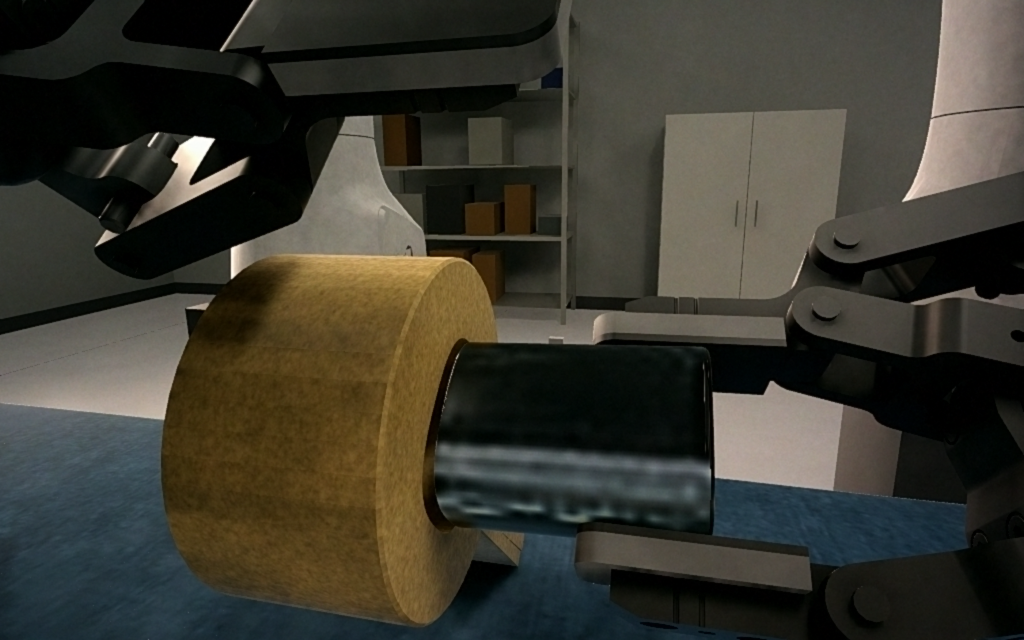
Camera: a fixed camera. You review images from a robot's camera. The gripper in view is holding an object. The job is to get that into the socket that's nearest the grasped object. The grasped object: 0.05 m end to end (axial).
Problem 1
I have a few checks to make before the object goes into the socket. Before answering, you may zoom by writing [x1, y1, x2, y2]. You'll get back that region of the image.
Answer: [250, 130, 760, 640]
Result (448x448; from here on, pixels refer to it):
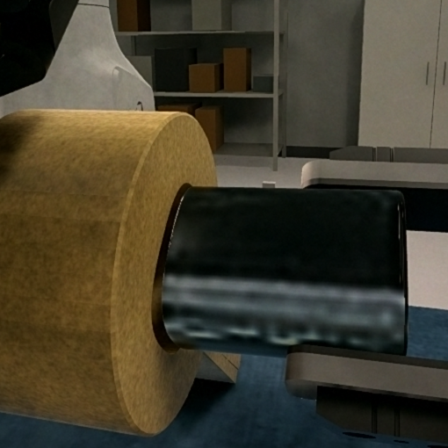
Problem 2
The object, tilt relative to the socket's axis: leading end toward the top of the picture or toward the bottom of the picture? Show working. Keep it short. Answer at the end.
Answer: Leading end at [189, 265]
30 mm back along its center line: [313, 272]
If it were straight, that would be at [313, 277]
The difference has a component of 4.2 px toward the top of the picture
At about 4.42 px/mm, that's 4.2 / 4.42 = 1.0 mm
Its tail end leans asin(1.0 / 30) = 2° that way, so its leading end points toward the bottom of the picture
Answer: down
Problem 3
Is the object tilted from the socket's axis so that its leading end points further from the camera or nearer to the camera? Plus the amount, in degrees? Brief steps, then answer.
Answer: If it were straight, the object would be seen about 73° from end-on
It's seen about 71° from end-on
Its tail end leans 73 - 71 = 2° nearer to the camera, so its leading end points further from the camera
Answer: further, 2°
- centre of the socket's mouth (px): [181, 266]
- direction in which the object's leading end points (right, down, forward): [-0.97, -0.01, 0.26]
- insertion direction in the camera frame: [-0.97, -0.04, 0.23]
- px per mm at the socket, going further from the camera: 1.2
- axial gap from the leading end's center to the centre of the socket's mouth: 1.9 mm
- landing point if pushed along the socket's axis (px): [182, 265]
